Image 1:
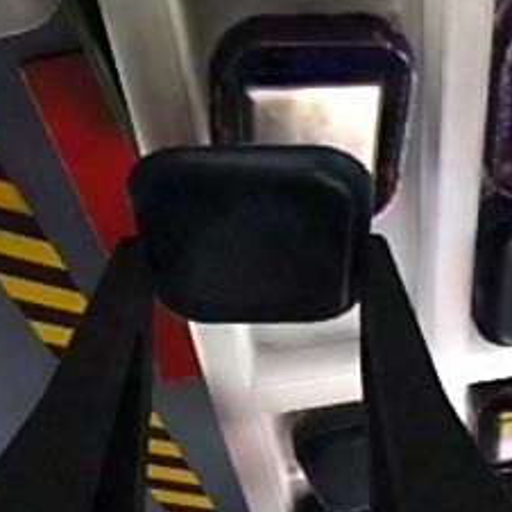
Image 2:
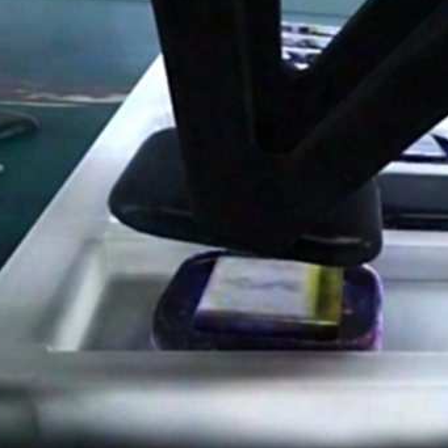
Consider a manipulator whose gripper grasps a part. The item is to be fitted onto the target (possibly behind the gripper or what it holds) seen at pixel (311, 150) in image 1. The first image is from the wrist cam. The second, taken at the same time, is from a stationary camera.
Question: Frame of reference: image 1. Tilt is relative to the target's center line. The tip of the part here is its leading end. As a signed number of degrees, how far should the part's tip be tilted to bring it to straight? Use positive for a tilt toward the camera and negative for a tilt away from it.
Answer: -7.2°
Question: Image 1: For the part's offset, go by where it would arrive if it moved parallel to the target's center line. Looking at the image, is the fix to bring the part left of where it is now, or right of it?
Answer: The fix is to bring it right.
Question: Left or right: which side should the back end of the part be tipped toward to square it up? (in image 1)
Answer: Right
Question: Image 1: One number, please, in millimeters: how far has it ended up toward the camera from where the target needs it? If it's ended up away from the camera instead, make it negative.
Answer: +3.7 mm
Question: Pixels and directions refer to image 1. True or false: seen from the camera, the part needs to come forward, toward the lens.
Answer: False
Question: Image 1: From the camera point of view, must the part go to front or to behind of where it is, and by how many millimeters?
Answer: To behind, 3.7 mm
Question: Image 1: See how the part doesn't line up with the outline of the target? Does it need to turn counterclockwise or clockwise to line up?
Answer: clockwise
